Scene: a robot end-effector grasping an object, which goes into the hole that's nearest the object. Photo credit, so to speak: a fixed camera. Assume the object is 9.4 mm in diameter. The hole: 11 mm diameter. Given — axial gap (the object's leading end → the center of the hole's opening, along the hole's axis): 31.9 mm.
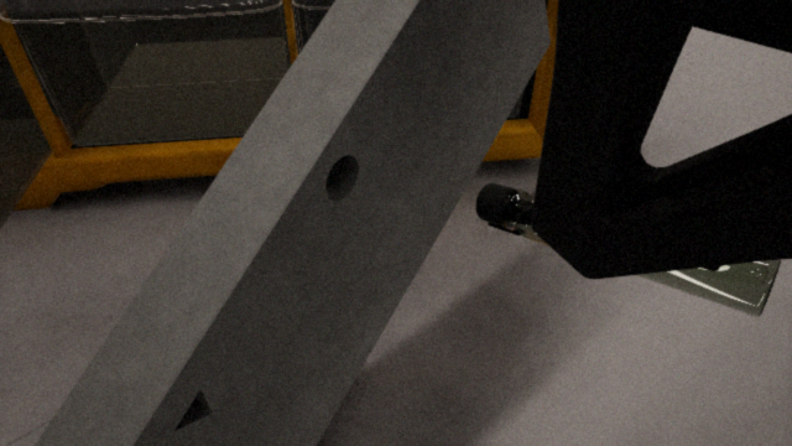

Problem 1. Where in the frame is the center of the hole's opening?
(342, 178)
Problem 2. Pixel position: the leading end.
(484, 200)
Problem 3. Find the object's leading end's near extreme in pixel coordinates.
(476, 196)
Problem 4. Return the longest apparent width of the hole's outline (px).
48 px
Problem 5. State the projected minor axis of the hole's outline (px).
28 px
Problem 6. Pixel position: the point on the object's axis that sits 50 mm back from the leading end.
(767, 287)
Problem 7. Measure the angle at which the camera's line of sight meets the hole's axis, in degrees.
55°
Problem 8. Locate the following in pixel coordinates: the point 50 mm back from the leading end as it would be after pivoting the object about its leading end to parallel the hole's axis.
(754, 313)
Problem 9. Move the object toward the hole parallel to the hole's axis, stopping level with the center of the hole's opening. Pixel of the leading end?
(365, 149)
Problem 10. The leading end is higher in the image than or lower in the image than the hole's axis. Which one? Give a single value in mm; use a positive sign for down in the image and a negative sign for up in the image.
-8
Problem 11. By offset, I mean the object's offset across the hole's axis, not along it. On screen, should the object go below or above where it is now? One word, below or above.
below
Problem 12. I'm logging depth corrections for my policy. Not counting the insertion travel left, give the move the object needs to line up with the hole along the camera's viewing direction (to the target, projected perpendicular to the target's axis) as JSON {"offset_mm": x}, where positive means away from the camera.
{"offset_mm": -4}
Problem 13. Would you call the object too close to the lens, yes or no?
No
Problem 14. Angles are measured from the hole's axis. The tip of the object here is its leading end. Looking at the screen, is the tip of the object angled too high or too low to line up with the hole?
Too low
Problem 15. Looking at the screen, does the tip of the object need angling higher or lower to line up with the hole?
Higher
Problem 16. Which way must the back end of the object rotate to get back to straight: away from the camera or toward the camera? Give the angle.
Away from the camera, 8°
